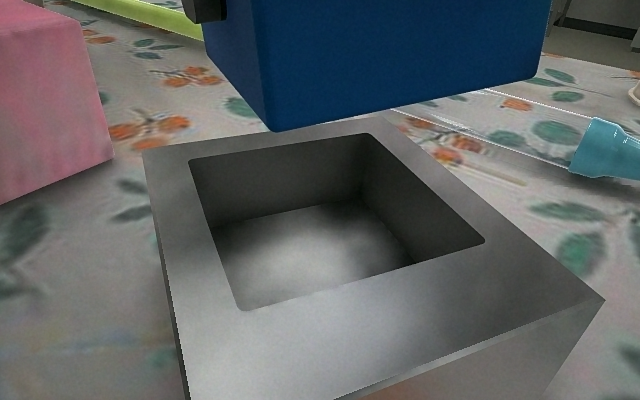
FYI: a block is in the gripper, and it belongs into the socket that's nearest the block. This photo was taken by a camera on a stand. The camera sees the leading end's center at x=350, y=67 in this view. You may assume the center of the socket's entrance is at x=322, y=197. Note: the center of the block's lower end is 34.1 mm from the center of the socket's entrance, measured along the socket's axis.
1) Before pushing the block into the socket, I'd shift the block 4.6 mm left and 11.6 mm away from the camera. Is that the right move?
No. That move goes the wrong way. Swing the block's rear end 6° right and 2° toward the camera, pivoting on its leading end. Shift the block 4.6 mm left and 11.6 mm toward the camera. Then slide it straight in.
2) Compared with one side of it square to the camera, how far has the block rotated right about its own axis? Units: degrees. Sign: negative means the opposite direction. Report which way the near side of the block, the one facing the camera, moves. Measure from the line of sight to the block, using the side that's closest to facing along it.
26
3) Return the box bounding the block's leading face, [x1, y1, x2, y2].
[206, 30, 538, 138]
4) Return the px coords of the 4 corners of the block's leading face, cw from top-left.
x=206, y=58, x=393, y=30, x=538, y=80, x=269, y=138
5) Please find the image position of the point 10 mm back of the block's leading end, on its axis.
x=350, y=27
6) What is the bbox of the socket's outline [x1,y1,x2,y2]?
[186, 131, 489, 315]
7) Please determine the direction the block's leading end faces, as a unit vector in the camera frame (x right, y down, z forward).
[0.05, 0.83, 0.55]
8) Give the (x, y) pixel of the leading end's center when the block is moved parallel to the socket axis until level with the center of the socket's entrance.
x=339, y=176
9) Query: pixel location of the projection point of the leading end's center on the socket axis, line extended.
x=330, y=82
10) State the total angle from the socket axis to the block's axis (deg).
6°
